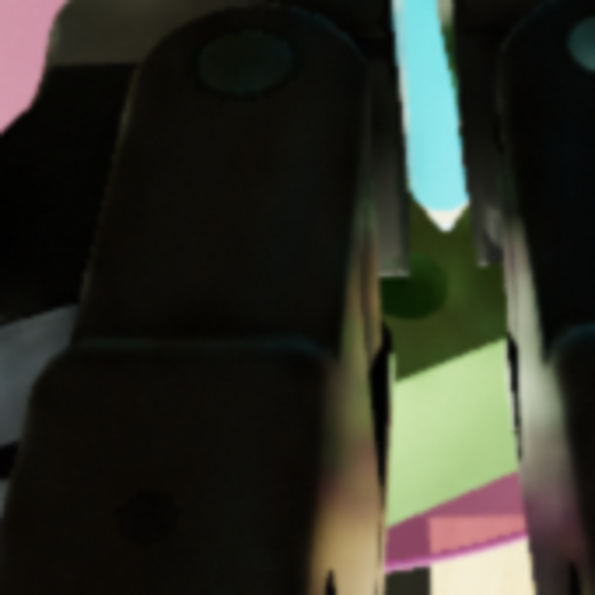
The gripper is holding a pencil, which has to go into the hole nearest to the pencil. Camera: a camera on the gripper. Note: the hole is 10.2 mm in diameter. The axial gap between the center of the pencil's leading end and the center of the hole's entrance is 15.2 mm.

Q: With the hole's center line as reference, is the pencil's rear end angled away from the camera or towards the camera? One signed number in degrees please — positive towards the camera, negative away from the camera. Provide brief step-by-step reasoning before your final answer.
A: If it were straight, the pencil would be seen about 38° from end-on
It's seen about 20° from end-on
Its rear end leans 38 - 20 = 18° towards the camera, so its leading end points away from the camera
Final answer: 18

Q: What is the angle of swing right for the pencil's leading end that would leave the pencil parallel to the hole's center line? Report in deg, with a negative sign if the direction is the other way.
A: -5

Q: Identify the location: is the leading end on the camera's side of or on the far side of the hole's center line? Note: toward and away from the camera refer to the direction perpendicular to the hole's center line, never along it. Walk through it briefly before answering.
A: Leading end at x=445, y=226, hole at x=407, y=284
Gap along the axis ≈ 15.2 mm
Pushed straight in, it lands at x=429, y=303
Its miss has a component of 14.5 px towards the camera
Scale that way ≈ 6.77 px/mm
Offset = 14.5 / 6.77 = 2.1 mm
Final answer: Camera's side
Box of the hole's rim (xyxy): [365, 250, 449, 319]
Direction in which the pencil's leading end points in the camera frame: [-0.02, 0.39, 0.92]
